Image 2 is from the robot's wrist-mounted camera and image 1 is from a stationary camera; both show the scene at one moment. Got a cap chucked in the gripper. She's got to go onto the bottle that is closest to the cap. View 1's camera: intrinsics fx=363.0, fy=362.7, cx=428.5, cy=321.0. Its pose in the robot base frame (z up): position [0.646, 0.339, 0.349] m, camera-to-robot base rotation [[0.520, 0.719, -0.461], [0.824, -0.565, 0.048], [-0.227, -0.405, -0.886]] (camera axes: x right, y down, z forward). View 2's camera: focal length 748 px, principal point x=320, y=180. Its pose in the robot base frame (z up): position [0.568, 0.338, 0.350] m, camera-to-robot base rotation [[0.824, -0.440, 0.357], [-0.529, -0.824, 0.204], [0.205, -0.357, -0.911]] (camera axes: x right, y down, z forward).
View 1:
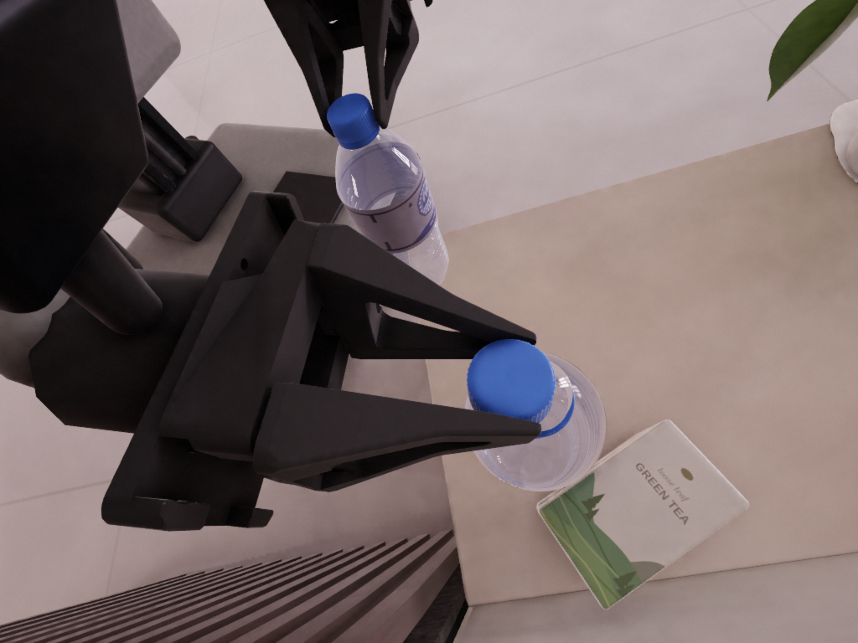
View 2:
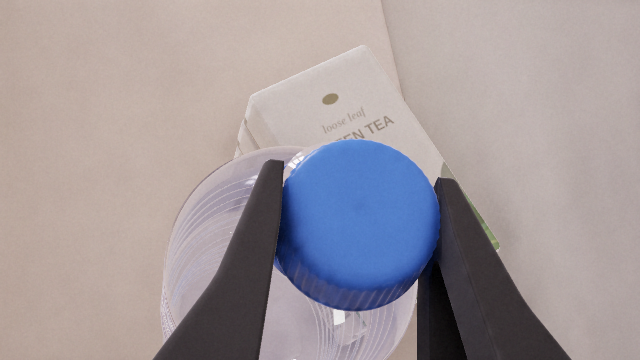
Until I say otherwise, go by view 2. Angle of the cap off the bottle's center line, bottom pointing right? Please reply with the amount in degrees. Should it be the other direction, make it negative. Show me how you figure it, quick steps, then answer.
Bottom at x=350, y=234
10 mm back along its center line: x=359, y=215
If it were straight, that would be at x=364, y=218
The difference has a component of 4.8 px left
At about 5.52 px/mm, that's 4.8 / 5.52 = 0.9 mm
Its top leans asin(0.9 / 10) = 5° that way, so its bottom points right
=> +5
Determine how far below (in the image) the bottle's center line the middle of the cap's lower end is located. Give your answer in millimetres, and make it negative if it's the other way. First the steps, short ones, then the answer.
Bottom at x=350, y=234, bottle at x=340, y=200
Gap along the axis ≈ 5.8 mm
Pushed straight on, it lands at x=343, y=243
Its miss has a component of 43.2 px down in the image
Scale that way ≈ 4.82 px/mm
Offset = 43.2 / 4.82 = 9.0 mm
=> +9.0
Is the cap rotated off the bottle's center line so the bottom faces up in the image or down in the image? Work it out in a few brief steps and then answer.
Bottom at x=350, y=234
10 mm back along its center line: x=359, y=215
If it were straight, that would be at x=364, y=218
The difference has a component of 2.5 px up in the image
At about 5.4 px/mm, that's 2.5 / 5.4 = 0.5 mm
Its top leans asin(0.5 / 10) = 3° that way, so its bottom points down in the image
=> down
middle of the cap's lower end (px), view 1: x=509, y=389
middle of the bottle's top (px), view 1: x=535, y=391
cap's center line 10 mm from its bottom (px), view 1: x=510, y=379
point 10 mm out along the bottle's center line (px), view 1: x=536, y=384
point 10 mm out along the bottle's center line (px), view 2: x=352, y=182
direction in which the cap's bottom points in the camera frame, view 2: [-0.12, 0.41, 0.91]
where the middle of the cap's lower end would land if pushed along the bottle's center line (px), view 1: x=510, y=393
